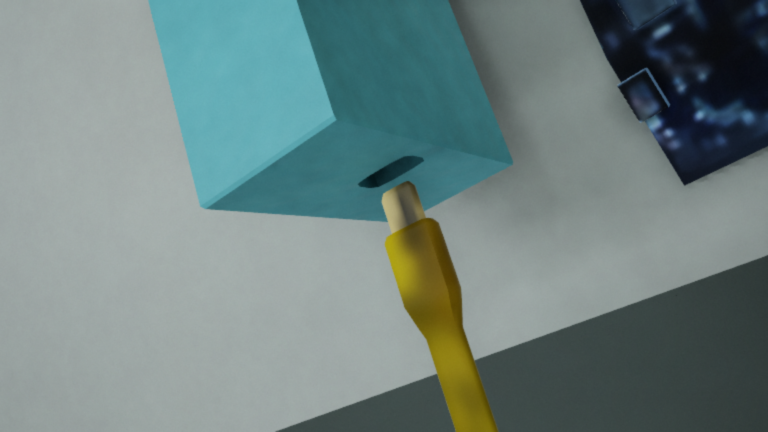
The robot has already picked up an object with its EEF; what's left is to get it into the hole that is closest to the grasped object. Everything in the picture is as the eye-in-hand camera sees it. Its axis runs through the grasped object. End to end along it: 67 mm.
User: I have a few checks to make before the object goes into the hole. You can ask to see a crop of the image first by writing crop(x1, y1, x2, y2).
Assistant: crop(290, 122, 600, 432)
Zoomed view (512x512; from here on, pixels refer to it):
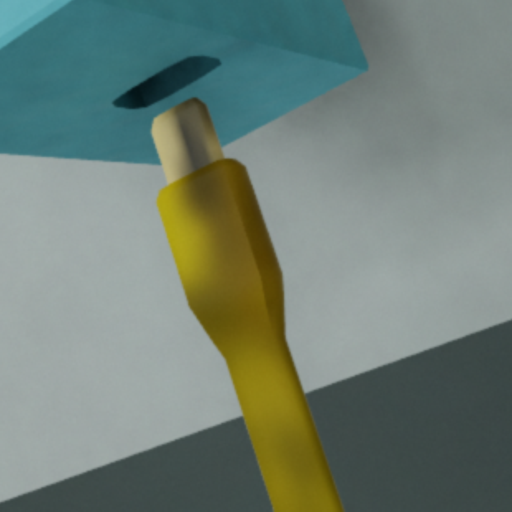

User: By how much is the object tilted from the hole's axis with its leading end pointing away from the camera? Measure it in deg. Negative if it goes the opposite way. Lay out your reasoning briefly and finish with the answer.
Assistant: If it were straight, the object would be seen about 72° from end-on
It's seen about 72° from end-on
Its rear end leans 72 - 72 = 0°
=> 0

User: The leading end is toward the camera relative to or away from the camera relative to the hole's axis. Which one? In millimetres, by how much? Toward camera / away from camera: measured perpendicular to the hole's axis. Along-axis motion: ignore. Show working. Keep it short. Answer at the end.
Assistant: Leading end at (175, 109), hole at (166, 83)
Gap along the axis ≈ 4.5 mm
Pushed straight in, it lands at (161, 67)
Its miss has a component of 16.2 px toward the camera
Scale that way ≈ 3.4 px/mm
Offset = 16.2 / 3.4 = 4.8 mm
=> Toward, 4.8 mm

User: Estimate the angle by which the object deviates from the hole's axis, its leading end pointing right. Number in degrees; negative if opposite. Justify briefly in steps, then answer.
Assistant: Leading end at (175, 109)
30 mm back along its center line: (276, 413)
If it were straight, that would be at (280, 412)
The difference has a component of 3.9 px left
At about 11.26 px/mm, that's 3.9 / 11.26 = 0.3 mm
Its rear end leans asin(0.3 / 30) = 1° that way, so its leading end points right
=> +1
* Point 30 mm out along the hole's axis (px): (264, 367)
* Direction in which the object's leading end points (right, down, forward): [-0.29, -0.91, 0.28]
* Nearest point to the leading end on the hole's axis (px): (180, 123)
